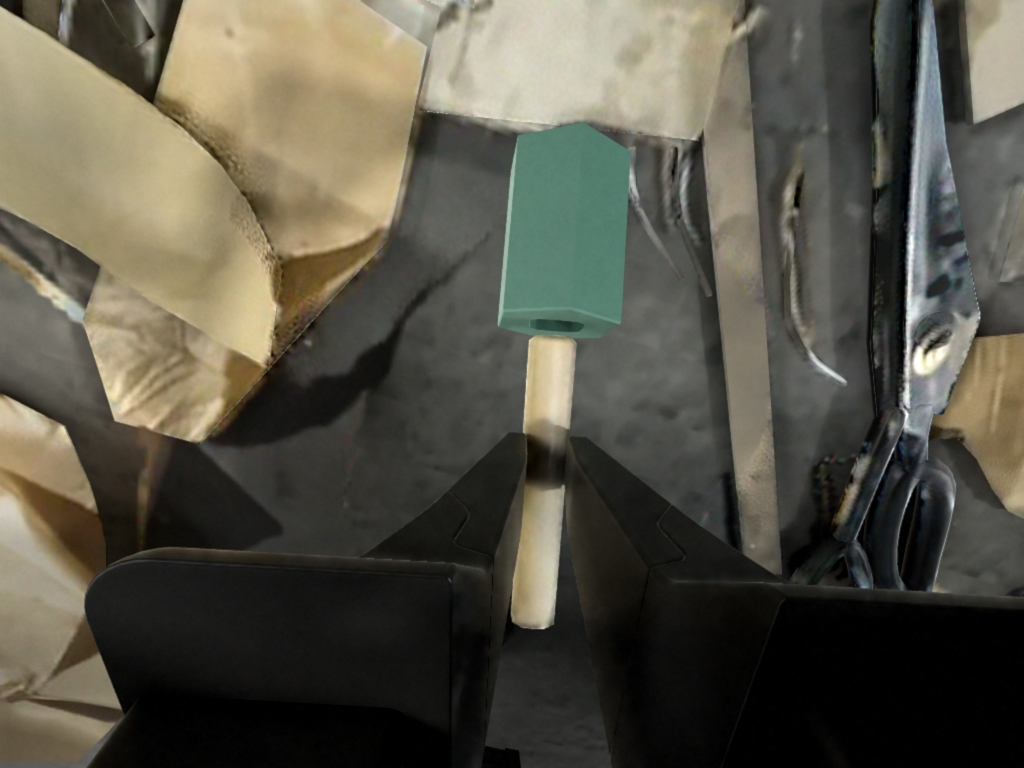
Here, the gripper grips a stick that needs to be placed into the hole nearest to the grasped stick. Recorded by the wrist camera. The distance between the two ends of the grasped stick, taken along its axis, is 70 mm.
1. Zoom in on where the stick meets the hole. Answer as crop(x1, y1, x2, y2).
crop(380, 260, 640, 520)
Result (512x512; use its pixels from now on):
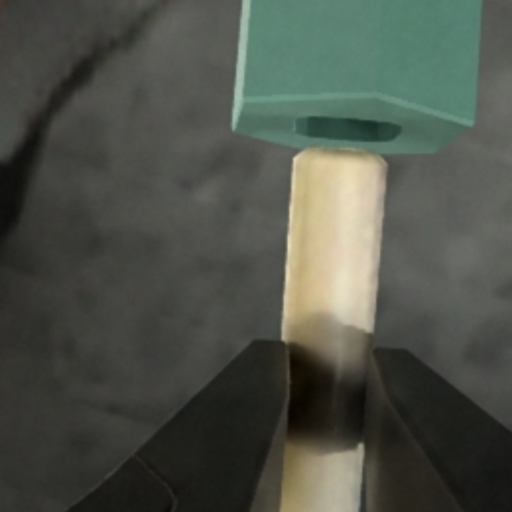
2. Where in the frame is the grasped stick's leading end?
(341,149)
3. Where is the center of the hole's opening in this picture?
(346,129)
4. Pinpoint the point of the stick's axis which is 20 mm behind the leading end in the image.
(328,319)
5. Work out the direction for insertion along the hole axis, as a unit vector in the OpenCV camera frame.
[0.08, -0.99, 0.11]
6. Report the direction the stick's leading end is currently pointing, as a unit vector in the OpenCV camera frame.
[0.06, -0.99, -0.16]
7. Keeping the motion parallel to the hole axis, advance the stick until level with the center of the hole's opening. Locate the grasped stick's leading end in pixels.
(343,116)
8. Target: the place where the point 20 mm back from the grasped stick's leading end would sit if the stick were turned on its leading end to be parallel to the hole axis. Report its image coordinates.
(328,323)
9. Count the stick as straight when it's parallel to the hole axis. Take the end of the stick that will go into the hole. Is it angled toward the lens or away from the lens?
Toward the lens
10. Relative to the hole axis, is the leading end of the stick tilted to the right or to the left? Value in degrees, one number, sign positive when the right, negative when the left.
0
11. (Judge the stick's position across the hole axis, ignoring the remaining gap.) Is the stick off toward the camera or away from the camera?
toward the camera
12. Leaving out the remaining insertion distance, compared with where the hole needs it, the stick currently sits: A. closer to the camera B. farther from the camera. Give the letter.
A
